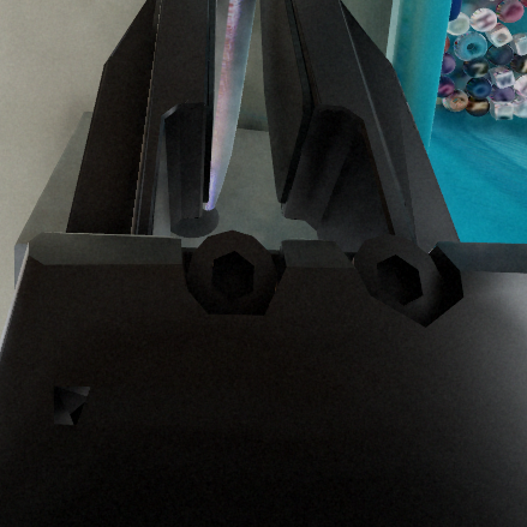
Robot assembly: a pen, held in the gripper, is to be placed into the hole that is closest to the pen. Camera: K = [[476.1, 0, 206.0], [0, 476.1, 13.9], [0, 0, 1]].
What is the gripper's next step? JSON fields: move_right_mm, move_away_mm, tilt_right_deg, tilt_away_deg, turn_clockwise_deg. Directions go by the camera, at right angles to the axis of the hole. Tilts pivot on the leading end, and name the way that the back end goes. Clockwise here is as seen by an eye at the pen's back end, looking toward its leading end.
{"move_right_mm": -4.1, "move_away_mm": -3.8, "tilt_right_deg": 1, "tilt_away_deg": 0, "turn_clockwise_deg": 0}

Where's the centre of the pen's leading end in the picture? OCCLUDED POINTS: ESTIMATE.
(207, 207)

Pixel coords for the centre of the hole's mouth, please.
(189, 215)

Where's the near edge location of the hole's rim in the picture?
(185, 237)

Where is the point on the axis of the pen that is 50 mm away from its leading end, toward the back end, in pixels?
(230, 23)

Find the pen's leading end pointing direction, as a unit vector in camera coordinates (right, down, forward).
[-0.10, 0.95, 0.30]

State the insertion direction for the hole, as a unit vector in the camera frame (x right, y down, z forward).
[-0.12, 0.94, 0.31]

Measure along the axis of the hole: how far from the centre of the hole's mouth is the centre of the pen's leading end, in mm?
0 mm

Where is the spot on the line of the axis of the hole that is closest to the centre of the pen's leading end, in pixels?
(189, 215)

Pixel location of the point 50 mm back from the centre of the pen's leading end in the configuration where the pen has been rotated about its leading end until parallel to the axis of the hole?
(233, 24)

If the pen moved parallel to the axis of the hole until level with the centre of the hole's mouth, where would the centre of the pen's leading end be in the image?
(207, 207)

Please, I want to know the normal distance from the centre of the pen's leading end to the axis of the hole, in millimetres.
6 mm

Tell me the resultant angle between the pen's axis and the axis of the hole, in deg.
1 deg
